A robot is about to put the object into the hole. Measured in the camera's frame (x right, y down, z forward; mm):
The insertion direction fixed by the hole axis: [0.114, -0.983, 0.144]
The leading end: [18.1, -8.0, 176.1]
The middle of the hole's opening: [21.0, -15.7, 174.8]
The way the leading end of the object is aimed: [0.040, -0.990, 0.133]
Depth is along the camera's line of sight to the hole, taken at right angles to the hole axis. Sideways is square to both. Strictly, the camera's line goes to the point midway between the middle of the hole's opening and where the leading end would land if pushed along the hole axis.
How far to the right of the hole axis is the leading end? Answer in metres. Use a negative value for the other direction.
-0.0022
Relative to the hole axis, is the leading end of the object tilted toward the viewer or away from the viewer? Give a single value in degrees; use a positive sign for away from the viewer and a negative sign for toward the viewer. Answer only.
-1
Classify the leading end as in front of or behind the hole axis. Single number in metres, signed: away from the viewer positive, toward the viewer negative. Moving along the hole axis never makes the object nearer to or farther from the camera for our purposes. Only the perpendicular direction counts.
+0.0022
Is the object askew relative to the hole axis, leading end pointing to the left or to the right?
Left
